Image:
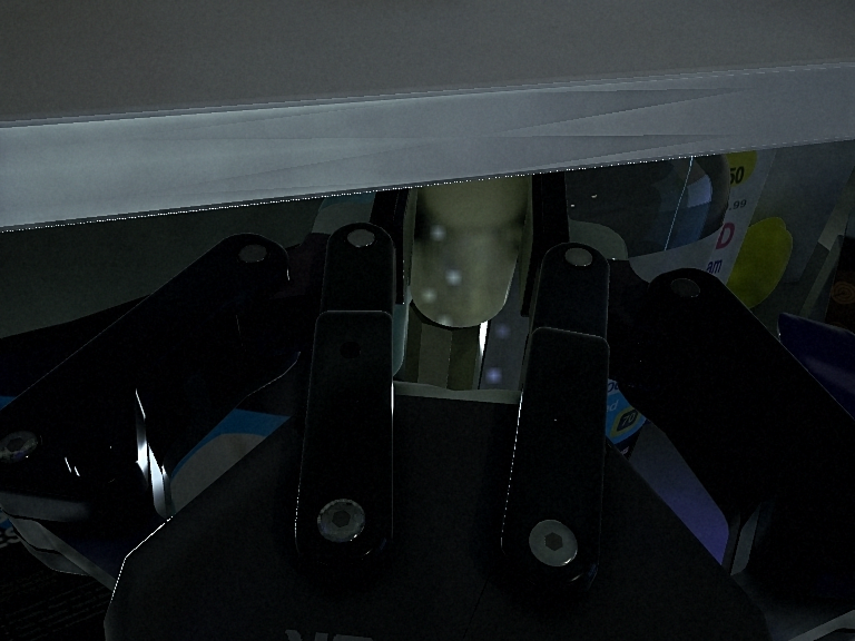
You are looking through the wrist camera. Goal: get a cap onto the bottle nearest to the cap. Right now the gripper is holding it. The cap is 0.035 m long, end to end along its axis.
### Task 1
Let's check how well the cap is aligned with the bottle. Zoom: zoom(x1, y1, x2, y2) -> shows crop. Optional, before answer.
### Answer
zoom(340, 140, 600, 400)
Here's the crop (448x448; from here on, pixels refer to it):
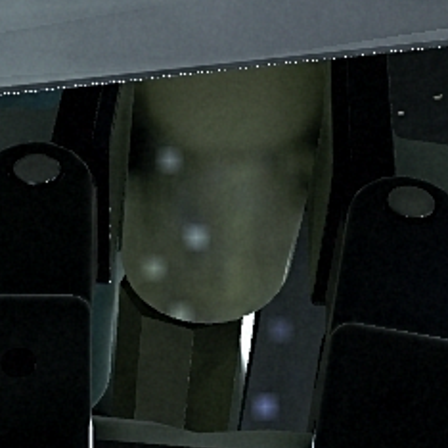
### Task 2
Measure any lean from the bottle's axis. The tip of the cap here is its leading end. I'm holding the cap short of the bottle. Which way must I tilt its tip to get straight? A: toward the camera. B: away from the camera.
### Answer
A
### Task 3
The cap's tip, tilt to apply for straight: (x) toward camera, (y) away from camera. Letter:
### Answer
x
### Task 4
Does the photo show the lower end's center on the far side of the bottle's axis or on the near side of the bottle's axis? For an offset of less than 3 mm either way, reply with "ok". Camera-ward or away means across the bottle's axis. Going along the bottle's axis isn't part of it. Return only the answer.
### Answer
ok
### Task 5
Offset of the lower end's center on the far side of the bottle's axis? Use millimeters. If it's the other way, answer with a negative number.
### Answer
-0.3
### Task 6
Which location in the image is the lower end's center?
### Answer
(205, 259)
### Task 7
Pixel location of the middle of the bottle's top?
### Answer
(189, 285)
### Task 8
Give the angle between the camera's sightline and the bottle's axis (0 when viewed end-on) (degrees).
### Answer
52
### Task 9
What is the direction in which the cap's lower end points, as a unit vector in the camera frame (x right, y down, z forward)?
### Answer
[-0.04, 0.60, 0.80]
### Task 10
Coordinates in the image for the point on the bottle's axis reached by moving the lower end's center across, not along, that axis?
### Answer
(192, 256)
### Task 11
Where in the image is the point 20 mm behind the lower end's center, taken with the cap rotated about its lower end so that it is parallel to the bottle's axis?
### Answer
(218, 142)
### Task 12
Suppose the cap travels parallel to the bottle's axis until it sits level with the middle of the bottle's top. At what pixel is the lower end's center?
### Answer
(202, 287)
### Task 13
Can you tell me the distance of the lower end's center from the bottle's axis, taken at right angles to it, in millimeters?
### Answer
2.0
